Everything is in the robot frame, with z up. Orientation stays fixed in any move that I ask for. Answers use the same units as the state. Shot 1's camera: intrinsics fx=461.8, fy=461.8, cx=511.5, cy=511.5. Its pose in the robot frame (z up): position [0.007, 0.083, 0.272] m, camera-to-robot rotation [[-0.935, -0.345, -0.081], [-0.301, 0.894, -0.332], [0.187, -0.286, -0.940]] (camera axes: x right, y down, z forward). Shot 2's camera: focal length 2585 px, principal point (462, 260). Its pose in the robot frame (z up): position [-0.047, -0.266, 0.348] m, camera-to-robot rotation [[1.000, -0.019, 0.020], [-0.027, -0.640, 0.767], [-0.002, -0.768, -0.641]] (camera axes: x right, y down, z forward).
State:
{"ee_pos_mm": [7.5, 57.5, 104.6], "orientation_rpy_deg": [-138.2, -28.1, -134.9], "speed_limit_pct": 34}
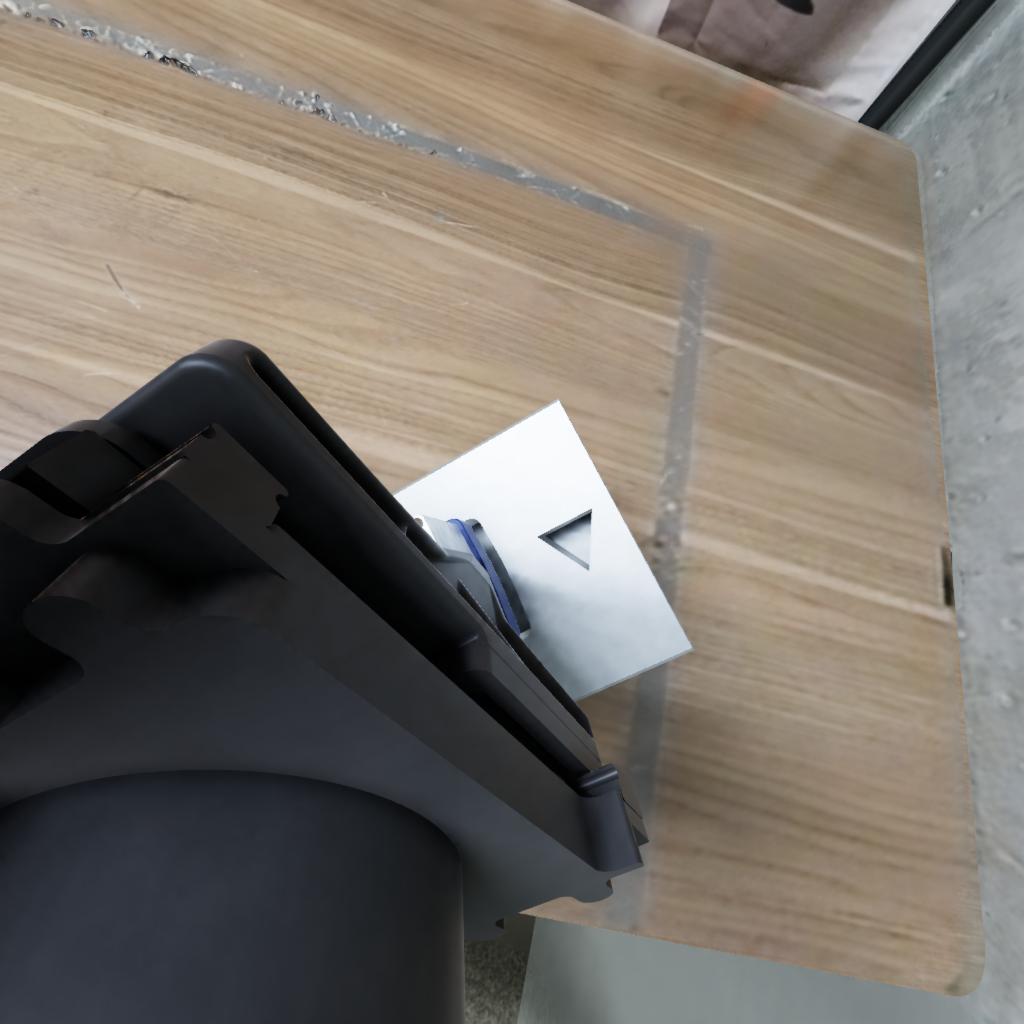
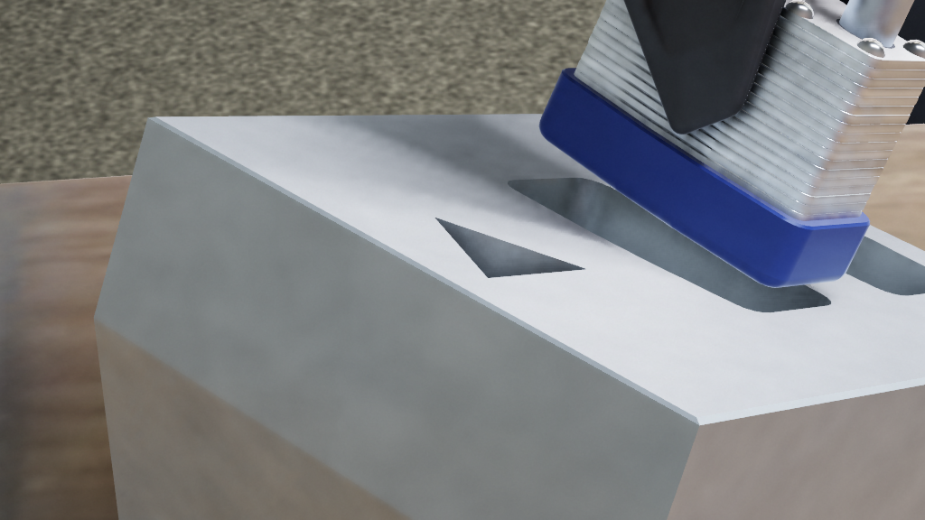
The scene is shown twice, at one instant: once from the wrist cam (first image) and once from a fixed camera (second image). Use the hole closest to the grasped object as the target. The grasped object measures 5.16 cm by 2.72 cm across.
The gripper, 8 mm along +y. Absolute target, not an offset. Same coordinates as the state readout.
[7.5, 65.5, 104.6]
